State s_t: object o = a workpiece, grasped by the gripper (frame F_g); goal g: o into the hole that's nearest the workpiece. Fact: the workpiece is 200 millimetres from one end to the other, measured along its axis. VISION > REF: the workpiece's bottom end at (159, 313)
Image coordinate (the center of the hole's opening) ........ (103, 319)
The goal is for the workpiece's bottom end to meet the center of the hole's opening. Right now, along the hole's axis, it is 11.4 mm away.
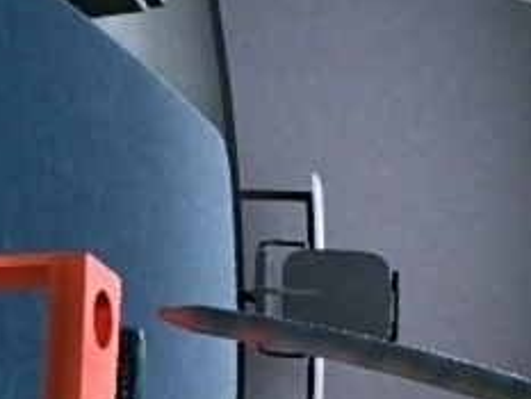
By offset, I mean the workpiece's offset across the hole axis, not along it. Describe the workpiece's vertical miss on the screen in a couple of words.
Too far up
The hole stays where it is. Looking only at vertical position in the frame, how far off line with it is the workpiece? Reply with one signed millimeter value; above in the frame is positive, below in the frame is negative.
+1.7 mm
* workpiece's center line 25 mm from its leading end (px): (271, 332)
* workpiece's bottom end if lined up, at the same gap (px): (155, 321)
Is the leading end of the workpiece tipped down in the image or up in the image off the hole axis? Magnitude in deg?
6 degrees up
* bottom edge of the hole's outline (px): (104, 349)
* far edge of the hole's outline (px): (112, 320)
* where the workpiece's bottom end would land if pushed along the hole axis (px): (107, 312)
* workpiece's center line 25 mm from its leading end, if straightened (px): (278, 319)
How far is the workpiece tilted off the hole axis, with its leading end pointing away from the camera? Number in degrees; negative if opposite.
14
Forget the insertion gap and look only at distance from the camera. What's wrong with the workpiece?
Too far from the camera.
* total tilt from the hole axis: 15 degrees
